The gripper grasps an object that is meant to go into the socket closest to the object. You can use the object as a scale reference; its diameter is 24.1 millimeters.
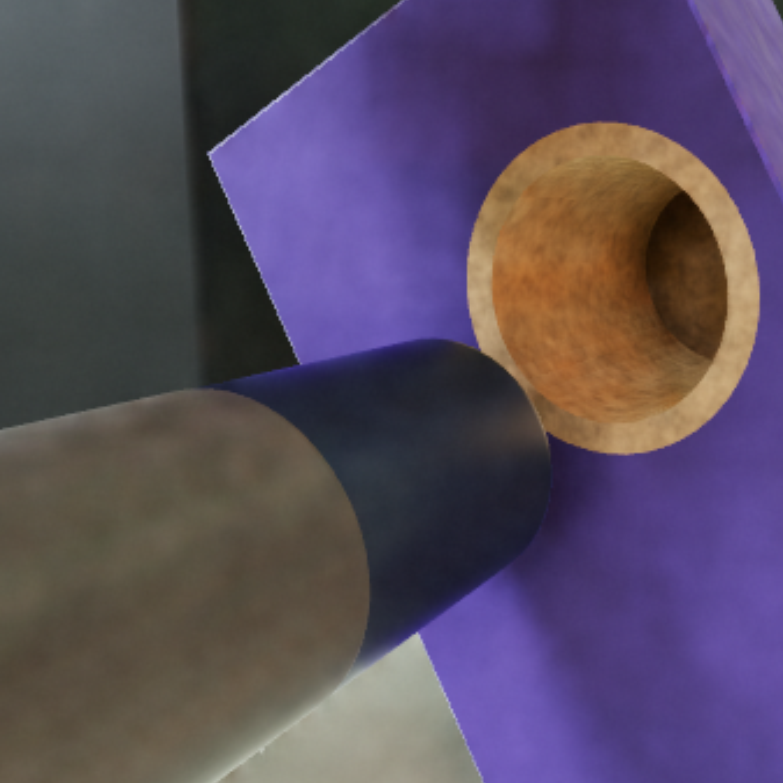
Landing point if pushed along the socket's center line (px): [525, 425]

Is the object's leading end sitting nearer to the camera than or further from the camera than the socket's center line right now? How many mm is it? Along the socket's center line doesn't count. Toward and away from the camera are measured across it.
Further, 15 mm

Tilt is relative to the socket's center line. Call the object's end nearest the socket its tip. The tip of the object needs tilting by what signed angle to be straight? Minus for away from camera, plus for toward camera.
+3°

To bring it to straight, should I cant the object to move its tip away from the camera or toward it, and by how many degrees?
Tip toward the camera, 3°
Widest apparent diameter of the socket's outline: 270 px
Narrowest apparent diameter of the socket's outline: 234 px
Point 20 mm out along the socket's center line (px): [470, 314]
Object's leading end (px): [445, 458]
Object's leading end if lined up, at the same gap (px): [530, 304]
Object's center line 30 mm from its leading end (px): [96, 617]

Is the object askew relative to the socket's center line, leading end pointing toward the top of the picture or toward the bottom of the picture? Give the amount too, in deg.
Up, 1 deg

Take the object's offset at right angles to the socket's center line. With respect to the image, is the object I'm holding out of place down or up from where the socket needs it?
down

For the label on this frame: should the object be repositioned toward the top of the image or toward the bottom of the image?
Top
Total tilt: 3 deg
